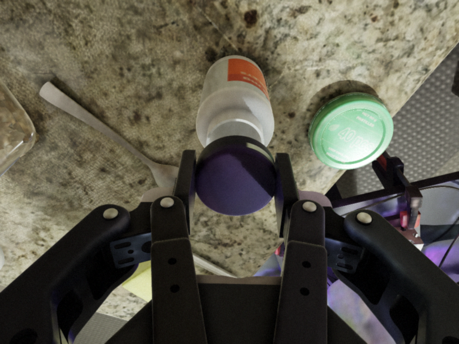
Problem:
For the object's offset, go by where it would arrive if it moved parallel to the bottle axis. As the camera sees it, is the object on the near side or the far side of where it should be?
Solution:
the near side
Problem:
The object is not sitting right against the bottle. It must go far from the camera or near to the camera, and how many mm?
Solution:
Far from the camera, by 2.0 mm.
